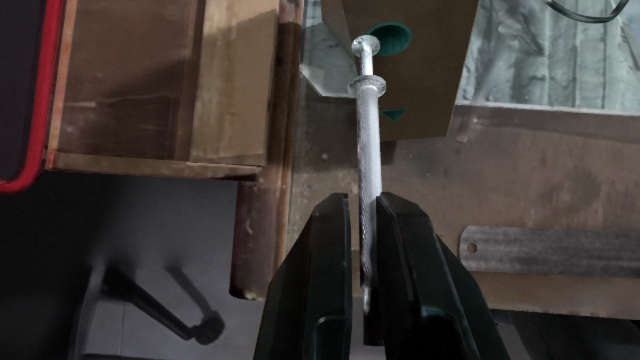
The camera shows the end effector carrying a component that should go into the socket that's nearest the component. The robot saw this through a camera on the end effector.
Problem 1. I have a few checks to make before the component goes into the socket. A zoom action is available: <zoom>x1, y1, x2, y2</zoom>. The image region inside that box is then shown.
<zoom>270, 0, 460, 190</zoom>
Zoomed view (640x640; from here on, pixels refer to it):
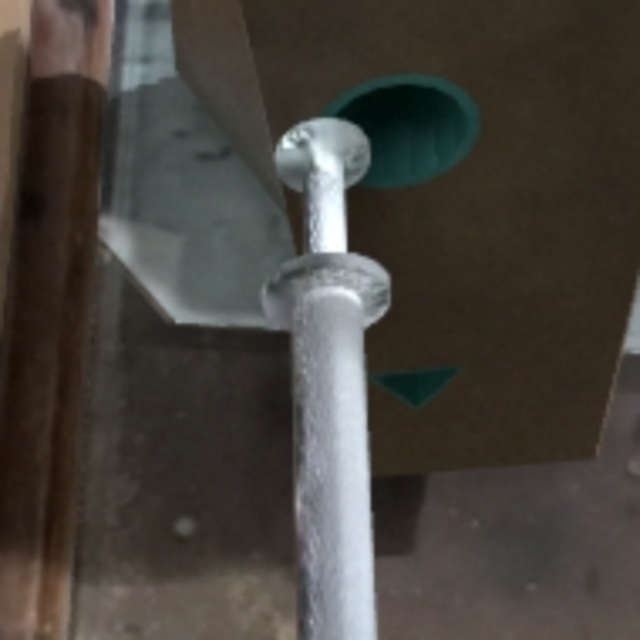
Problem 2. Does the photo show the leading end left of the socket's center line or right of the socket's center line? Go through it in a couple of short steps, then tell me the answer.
Leading end at (322, 151), socket at (395, 135)
Gap along the axis ≈ 1.5 mm
Pushed straight in, it lands at (321, 140)
Its miss has a component of 74.0 px left
Scale that way ≈ 9.54 px/mm
Offset = 74.0 / 9.54 = 7.8 mm
Answer: left
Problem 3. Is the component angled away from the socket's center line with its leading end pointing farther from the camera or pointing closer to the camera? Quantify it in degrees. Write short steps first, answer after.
Leading end at (322, 151)
50 mm back along its center line: (334, 593)
If it were straight, that would be at (333, 595)
The difference has a component of 2.6 px closer to the camera
At about 3.47 px/mm, that's 2.6 / 3.47 = 0.7 mm
Its back end leans asin(0.7 / 50) = 1° that way, so its leading end points farther from the camera
Answer: farther, 1°
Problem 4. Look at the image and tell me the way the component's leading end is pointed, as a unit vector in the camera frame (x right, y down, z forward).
[0.02, -0.95, 0.33]
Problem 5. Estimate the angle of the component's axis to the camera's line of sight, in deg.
50°
